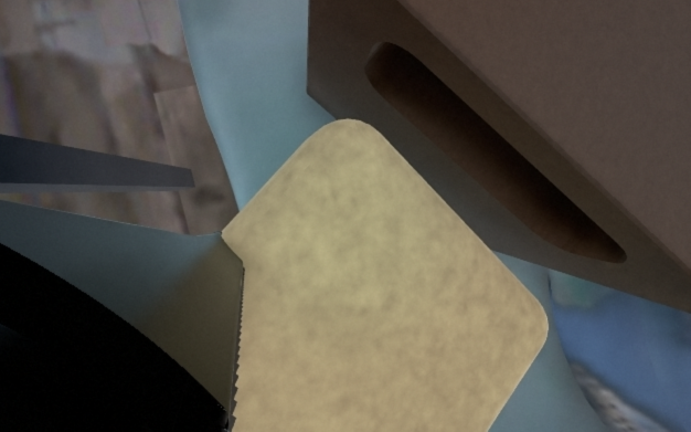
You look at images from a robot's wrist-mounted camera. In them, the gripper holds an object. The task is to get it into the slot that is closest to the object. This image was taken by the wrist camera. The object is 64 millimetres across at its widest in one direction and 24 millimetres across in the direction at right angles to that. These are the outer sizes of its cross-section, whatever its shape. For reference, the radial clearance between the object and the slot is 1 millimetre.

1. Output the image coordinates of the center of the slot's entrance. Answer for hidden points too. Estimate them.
(485, 161)
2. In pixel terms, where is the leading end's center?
(444, 218)
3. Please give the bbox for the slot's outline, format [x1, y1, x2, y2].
[358, 26, 647, 271]
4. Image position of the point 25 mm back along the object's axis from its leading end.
(371, 312)
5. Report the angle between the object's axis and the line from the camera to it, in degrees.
70
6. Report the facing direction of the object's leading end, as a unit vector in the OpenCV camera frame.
[0.64, -0.75, 0.18]
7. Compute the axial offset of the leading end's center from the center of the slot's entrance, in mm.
14.8
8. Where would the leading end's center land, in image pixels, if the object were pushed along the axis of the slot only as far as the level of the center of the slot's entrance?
(488, 164)
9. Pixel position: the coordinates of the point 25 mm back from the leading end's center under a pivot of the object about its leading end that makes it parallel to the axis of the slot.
(369, 309)
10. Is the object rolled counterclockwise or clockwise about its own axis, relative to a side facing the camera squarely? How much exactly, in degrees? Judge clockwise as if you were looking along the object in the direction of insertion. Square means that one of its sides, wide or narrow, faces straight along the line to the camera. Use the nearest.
29° clockwise
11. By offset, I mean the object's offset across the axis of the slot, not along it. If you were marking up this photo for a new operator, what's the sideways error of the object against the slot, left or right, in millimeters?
Right, 0.9 mm
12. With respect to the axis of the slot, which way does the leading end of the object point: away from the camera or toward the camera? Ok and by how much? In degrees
10° away
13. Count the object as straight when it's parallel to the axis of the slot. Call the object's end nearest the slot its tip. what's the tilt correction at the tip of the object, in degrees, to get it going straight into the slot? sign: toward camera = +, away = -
+10°
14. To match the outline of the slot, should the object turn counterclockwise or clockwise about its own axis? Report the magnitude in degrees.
8° counterclockwise
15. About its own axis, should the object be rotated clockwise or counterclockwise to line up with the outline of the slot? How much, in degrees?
8° counterclockwise
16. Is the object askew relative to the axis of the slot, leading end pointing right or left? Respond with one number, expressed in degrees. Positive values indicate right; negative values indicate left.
-1
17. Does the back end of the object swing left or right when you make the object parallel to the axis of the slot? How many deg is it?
1° left
